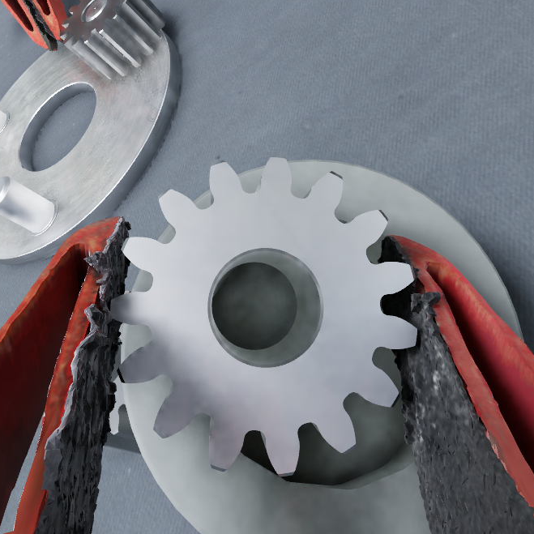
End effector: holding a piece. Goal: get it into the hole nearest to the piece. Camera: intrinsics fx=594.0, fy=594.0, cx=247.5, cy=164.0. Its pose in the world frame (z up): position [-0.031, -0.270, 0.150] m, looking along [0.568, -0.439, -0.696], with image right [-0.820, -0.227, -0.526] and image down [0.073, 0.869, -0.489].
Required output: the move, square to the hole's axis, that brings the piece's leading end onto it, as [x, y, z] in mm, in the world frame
[-11.6, 1.7, -8.2]
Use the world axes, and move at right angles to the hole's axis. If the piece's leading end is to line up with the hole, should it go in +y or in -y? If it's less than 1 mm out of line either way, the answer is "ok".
+y
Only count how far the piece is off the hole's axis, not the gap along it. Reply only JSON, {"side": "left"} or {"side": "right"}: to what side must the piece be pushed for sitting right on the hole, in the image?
{"side": "right"}
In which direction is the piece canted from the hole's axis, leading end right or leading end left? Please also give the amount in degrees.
0 degrees
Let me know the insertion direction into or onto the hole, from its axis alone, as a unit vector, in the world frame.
[0.58, 0.00, -0.81]
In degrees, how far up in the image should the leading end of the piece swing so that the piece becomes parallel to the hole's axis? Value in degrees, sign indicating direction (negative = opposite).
-13
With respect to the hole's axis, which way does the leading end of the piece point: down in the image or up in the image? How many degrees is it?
up, 13 degrees
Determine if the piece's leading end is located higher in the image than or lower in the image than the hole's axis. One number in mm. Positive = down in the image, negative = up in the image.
-4.9
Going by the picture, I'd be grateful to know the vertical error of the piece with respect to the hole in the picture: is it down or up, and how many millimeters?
Up, 4.9 mm
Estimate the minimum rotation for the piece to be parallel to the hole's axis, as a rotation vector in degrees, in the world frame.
[10, 3, 7]
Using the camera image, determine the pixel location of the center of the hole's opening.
[326, 340]
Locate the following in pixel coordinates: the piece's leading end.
[254, 305]
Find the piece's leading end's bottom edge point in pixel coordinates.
[253, 434]
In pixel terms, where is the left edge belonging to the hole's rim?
[193, 339]
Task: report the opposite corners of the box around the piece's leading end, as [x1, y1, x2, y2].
[134, 188, 372, 433]
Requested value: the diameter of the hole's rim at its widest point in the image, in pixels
278 px
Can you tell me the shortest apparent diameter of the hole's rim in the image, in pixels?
255 px
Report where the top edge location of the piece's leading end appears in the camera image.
[255, 186]
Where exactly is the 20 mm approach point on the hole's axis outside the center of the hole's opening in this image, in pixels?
[348, 317]
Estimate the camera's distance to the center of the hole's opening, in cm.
11.4 cm
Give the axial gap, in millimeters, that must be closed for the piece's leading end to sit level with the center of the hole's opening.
Can't tell exactly from nearly end-on: about 0 to 7 mm. A side view would settle it.
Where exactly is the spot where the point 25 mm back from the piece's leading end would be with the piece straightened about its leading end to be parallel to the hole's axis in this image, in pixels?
[264, 264]
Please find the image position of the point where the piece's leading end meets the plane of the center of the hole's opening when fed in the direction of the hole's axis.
[252, 312]
